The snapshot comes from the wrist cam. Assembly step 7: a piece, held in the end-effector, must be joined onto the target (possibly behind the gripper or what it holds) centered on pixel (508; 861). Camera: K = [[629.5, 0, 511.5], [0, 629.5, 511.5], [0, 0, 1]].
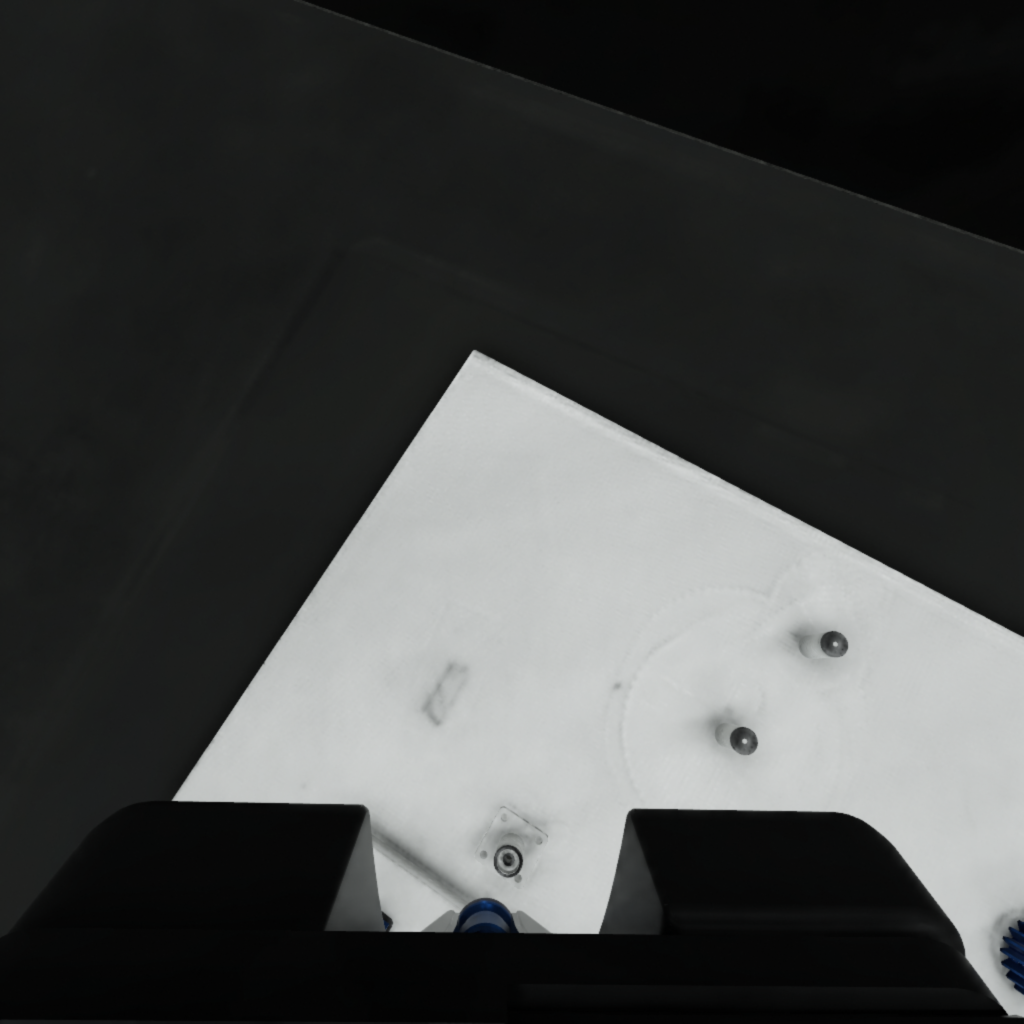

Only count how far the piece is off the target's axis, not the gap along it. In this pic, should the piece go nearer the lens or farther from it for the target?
Nearer
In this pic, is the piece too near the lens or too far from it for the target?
Too far
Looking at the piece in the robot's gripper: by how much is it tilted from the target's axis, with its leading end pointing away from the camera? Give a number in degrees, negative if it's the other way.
2
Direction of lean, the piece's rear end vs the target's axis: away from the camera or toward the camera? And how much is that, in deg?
Toward, 2 degrees
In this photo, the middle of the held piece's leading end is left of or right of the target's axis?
Left
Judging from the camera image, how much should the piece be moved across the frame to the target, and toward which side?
1.7 mm toward the right
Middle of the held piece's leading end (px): (484, 931)
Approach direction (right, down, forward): [0.06, 0.25, 0.97]
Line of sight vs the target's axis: 15 degrees
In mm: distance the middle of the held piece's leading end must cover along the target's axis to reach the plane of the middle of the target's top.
Unclear from nearly end-on: about 24 to 46 mm. A look from the side would settle it.
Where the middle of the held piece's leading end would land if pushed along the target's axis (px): (496, 885)
